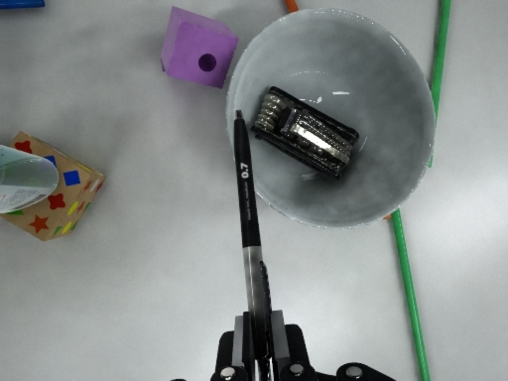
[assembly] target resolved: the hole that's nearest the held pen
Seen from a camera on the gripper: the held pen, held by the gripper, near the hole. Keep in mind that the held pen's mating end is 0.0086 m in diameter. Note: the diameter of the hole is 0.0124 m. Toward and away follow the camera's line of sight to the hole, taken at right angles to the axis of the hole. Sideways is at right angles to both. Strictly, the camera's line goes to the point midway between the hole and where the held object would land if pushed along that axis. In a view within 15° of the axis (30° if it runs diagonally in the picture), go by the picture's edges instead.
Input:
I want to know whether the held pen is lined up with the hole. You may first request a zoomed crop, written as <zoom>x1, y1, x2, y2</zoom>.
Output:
<zoom>150, 10, 320, 180</zoom>
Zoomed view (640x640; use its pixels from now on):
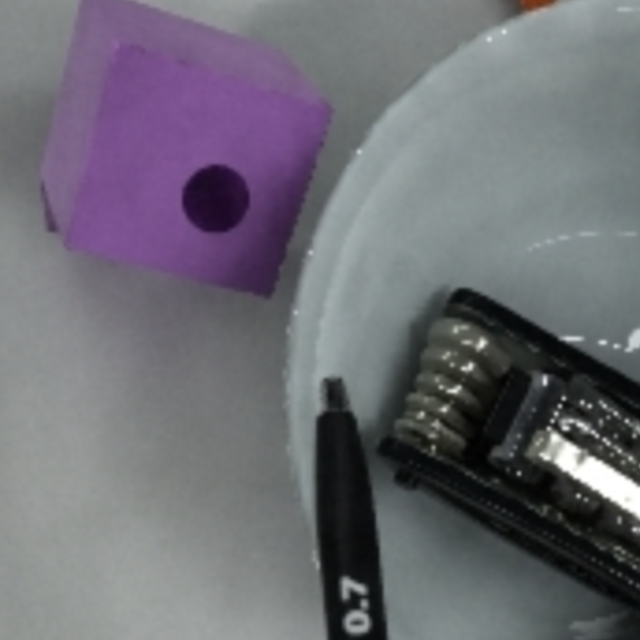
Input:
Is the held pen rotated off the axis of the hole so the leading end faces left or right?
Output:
right
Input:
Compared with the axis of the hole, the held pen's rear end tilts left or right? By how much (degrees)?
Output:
21° left
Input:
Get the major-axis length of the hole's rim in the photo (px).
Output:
69
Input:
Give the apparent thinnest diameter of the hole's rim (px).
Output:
66
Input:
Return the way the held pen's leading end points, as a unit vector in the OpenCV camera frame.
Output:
[-0.10, -0.93, 0.34]
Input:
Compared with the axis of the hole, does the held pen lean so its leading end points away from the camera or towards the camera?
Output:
towards
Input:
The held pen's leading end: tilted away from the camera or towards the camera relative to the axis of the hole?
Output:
towards
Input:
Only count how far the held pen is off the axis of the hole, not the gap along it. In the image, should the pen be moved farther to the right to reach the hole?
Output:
No
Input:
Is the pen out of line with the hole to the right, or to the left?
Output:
right
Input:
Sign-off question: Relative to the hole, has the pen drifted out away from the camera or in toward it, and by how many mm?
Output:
Out away from the camera, 4 mm
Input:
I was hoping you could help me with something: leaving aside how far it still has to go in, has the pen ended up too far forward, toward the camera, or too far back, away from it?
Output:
back
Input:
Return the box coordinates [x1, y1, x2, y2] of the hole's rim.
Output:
[182, 165, 249, 233]
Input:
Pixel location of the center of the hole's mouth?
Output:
(216, 199)
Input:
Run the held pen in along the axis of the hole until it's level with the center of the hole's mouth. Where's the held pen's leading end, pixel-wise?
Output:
(232, 214)
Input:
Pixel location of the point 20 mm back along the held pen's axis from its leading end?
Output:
(343, 501)
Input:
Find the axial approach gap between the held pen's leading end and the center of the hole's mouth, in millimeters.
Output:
68
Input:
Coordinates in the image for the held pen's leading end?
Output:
(331, 380)
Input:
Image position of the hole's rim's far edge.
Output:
(233, 228)
